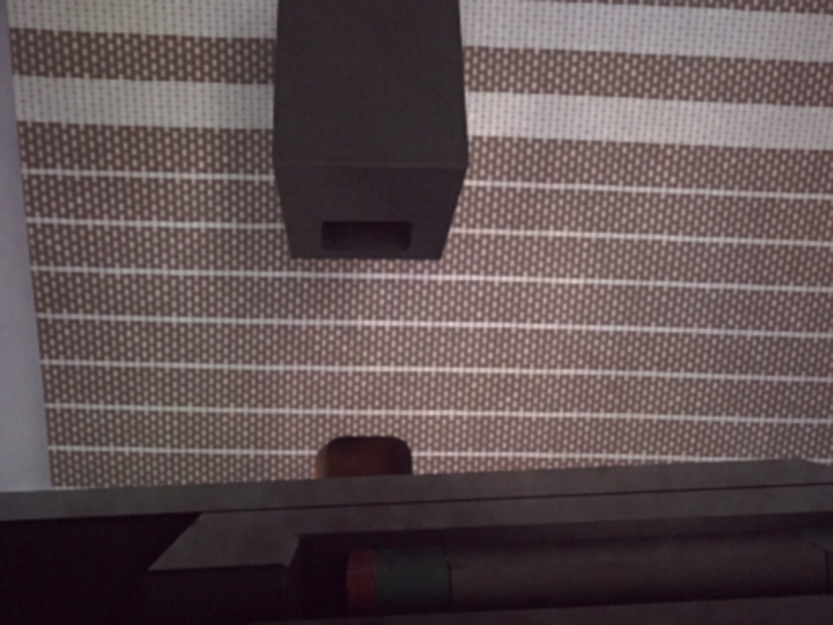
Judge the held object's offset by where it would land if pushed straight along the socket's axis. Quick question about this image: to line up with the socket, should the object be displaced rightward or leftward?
It should be displaced rightward.
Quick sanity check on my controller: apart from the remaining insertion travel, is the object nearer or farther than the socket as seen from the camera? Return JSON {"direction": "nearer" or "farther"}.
{"direction": "farther"}
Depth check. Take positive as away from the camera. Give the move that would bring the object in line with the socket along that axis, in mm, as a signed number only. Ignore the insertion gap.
-8.3
